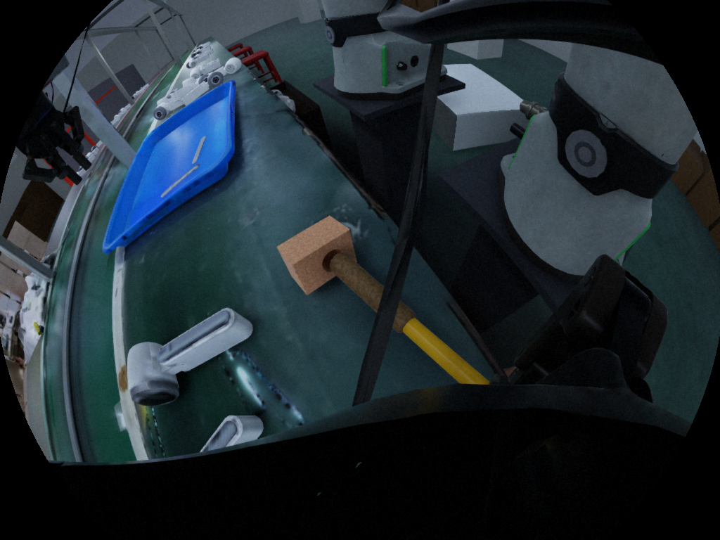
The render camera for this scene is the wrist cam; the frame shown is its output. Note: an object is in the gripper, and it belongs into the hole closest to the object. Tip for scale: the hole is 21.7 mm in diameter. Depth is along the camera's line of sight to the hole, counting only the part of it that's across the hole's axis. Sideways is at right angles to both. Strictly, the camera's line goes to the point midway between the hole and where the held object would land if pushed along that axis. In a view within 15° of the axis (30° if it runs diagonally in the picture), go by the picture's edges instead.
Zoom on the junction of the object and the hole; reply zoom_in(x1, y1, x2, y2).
zoom_in(290, 200, 390, 300)
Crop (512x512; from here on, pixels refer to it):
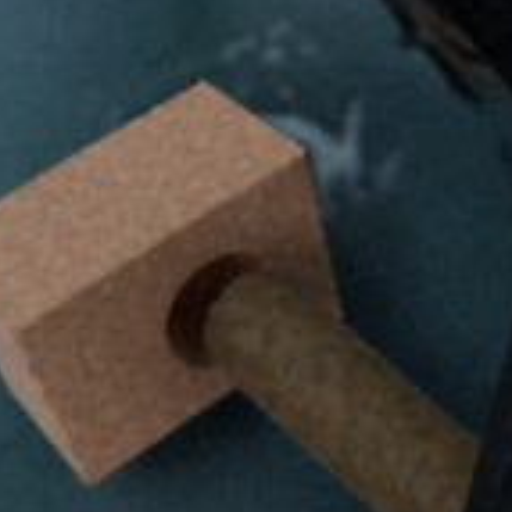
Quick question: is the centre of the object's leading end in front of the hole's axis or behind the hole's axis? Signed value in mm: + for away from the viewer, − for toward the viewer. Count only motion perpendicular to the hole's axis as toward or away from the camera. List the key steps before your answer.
Leading end at (242, 312), hole at (222, 311)
Gap along the axis ≈ 3.0 mm
Pushed straight in, it lands at (232, 303)
Its miss has a component of 2.1 px away from the viewer
Scale that way ≈ 4.18 px/mm
Offset = 2.1 / 4.18 = 0.5 mm
Final answer: +0.5
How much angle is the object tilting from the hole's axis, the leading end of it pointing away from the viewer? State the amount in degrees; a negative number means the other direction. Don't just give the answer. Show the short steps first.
If it were straight, the object would be seen about 47° from end-on
It's seen about 48° from end-on
Its rear end leans 48 - 47 = 1° away from the viewer, so its leading end points toward the viewer
Final answer: -1
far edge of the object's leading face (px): (266, 333)
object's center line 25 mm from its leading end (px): (335, 394)
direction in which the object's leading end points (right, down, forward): [-0.62, -0.52, 0.59]
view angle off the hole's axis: 47 degrees
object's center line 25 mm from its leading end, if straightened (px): (334, 392)
